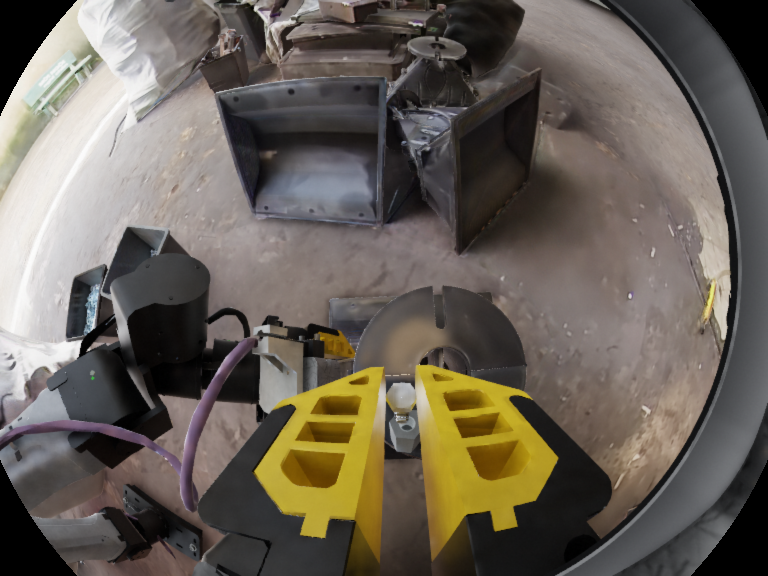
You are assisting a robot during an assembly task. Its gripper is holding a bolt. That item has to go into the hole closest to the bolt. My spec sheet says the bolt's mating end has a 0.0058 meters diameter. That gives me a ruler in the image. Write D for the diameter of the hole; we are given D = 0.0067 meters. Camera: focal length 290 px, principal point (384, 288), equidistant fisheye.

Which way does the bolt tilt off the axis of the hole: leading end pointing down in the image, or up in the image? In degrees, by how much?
Down, 3 degrees
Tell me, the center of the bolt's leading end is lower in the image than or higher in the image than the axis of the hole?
Lower
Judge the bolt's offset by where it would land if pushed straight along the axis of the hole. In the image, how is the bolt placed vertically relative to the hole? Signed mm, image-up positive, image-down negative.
-2.2 mm
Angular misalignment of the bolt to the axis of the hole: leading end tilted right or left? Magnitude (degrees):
0 degrees
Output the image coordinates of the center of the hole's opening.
(407, 423)
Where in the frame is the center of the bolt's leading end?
(401, 418)
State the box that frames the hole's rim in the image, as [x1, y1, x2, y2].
[400, 417, 414, 430]
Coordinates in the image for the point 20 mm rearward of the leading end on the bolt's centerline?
(401, 399)
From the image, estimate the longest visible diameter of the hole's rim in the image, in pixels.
14 px
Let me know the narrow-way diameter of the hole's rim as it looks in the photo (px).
13 px
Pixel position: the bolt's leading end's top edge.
(401, 411)
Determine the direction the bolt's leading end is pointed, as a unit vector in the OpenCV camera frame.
[0.05, 0.71, 0.70]
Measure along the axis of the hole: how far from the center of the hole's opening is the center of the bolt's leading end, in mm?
17.4 mm
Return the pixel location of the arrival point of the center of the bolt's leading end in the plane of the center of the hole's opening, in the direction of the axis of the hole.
(401, 428)
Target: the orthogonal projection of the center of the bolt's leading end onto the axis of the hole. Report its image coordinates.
(408, 412)
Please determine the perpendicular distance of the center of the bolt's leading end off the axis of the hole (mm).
3.6 mm
